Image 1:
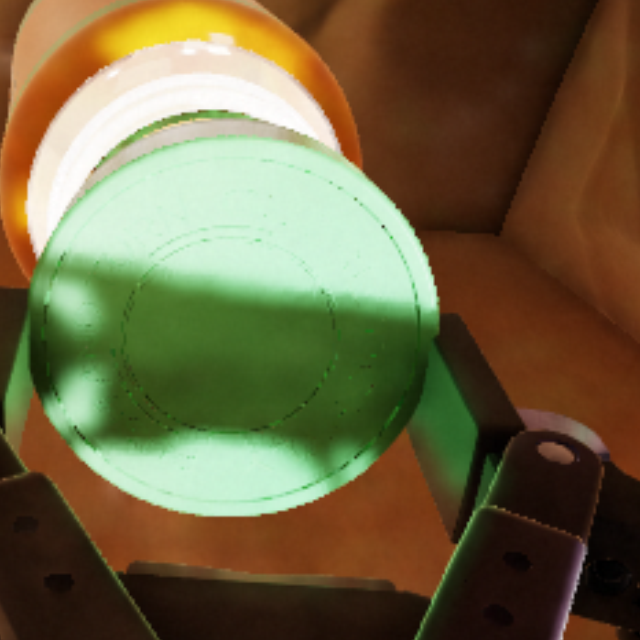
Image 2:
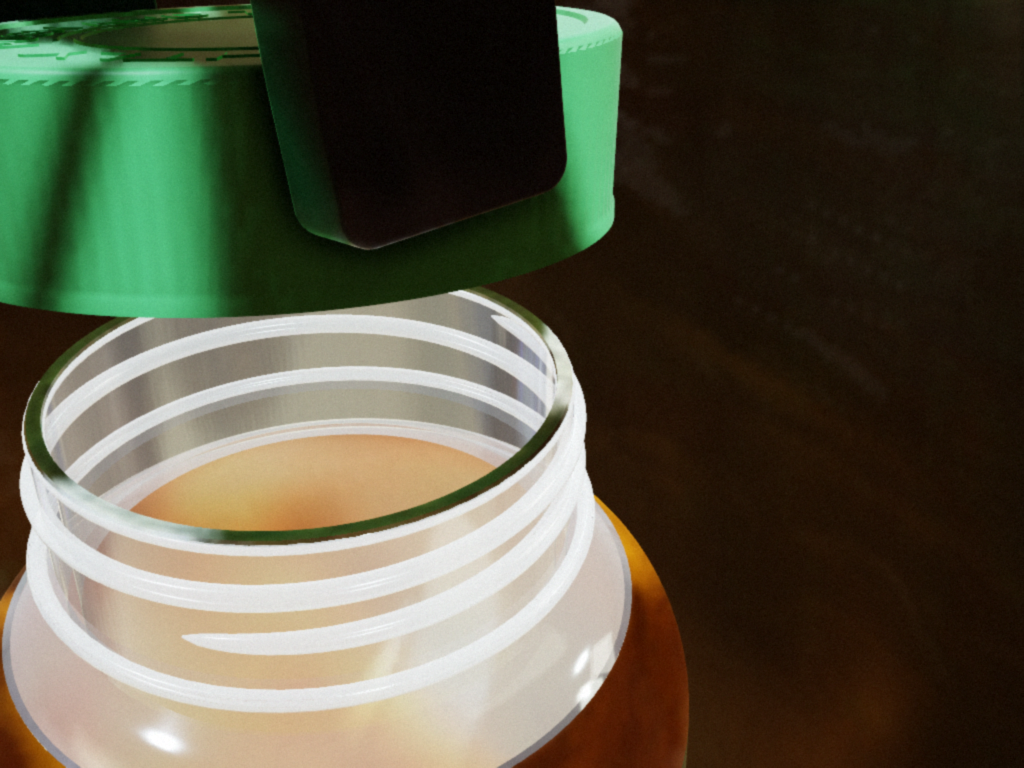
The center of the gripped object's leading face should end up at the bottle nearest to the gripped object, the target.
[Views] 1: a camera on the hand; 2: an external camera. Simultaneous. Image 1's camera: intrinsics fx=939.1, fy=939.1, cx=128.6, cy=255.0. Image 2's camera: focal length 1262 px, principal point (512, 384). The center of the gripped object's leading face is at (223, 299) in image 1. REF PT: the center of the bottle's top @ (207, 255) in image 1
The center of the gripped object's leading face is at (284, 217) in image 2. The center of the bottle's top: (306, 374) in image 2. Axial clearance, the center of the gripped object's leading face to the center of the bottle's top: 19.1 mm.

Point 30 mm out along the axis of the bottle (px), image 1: (232, 323)
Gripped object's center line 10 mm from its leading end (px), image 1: (226, 320)
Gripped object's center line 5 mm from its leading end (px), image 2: (280, 169)
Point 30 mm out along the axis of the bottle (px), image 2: (277, 113)
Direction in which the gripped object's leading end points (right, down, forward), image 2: [0.02, 0.93, 0.35]
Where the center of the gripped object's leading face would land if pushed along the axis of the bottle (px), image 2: (302, 377)
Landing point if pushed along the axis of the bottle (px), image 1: (208, 258)

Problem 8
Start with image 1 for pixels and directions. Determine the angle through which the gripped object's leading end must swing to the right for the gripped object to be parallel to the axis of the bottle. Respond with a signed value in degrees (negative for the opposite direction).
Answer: -4

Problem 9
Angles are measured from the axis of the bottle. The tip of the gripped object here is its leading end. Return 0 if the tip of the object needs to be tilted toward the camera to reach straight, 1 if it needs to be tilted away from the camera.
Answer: 0

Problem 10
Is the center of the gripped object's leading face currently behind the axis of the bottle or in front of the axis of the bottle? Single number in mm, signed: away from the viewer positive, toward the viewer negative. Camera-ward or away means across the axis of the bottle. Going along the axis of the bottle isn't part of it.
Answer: +0.8

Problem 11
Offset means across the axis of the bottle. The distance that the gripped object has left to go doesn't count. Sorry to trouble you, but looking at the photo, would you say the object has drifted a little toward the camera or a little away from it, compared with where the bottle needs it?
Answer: away

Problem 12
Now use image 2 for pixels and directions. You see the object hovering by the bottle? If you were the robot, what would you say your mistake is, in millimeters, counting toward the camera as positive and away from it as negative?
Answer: +0.6 mm

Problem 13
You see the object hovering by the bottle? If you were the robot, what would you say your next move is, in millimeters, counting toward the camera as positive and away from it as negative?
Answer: -0.6 mm
